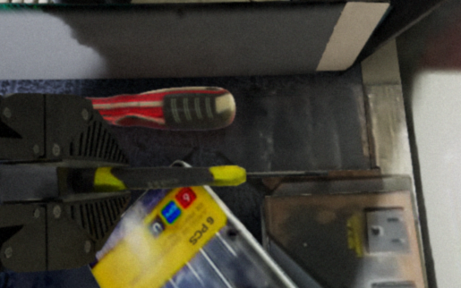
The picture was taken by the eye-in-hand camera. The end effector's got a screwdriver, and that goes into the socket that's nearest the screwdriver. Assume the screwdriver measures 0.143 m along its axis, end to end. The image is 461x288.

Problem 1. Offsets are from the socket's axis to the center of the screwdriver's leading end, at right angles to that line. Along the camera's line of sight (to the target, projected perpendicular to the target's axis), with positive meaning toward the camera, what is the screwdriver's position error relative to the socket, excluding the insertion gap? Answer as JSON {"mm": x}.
{"mm": -2.7}
